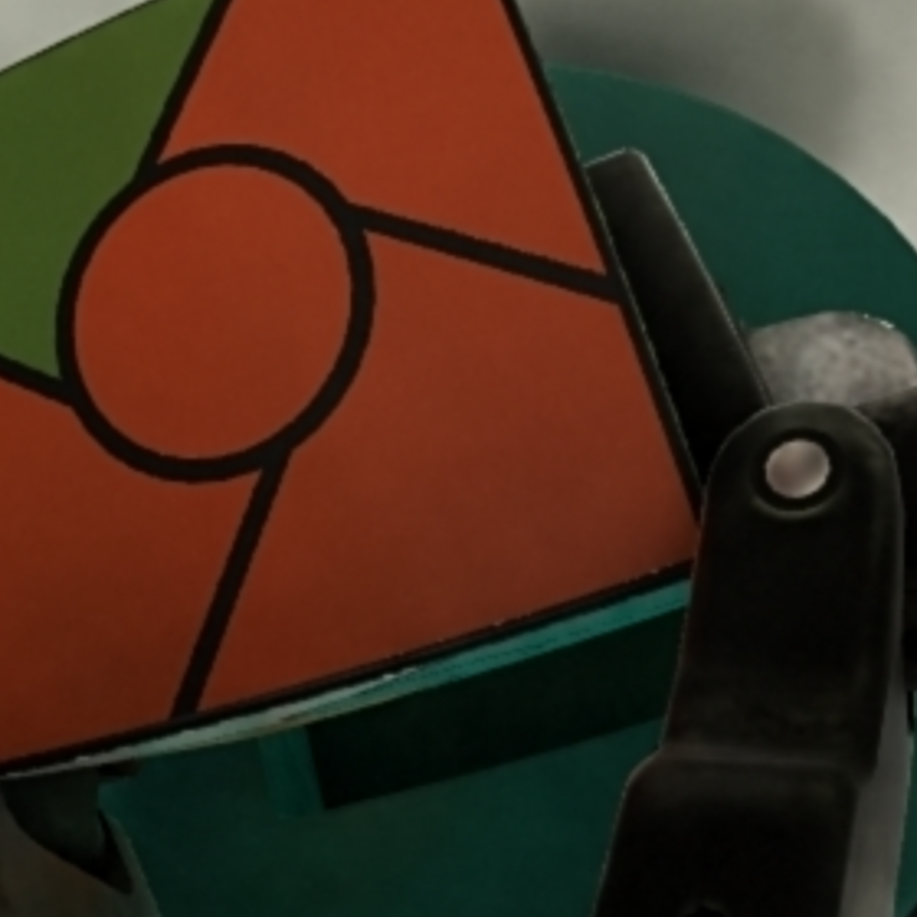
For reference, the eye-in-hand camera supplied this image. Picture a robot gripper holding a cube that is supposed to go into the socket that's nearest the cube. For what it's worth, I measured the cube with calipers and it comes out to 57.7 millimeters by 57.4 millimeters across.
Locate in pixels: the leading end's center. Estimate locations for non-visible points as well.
(407, 440)
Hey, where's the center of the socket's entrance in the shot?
(463, 516)
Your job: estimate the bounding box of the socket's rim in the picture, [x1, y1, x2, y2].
[187, 244, 785, 821]
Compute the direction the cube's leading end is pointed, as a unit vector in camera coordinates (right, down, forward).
[0.23, 0.26, 0.94]
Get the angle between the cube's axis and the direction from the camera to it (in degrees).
18
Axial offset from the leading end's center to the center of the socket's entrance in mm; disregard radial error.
10.7 mm
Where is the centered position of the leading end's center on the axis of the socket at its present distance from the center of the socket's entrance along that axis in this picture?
(454, 488)
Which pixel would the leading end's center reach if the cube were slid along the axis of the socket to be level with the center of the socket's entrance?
(419, 471)
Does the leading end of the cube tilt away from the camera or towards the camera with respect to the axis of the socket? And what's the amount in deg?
9 degrees away
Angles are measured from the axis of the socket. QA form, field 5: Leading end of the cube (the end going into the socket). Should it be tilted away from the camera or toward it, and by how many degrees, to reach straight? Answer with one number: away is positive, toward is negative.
-9°
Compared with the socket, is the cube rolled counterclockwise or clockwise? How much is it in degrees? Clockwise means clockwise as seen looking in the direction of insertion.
0 degrees
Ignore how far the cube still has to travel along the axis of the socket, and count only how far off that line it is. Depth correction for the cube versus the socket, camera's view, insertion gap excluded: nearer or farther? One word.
nearer
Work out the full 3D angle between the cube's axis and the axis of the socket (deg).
14
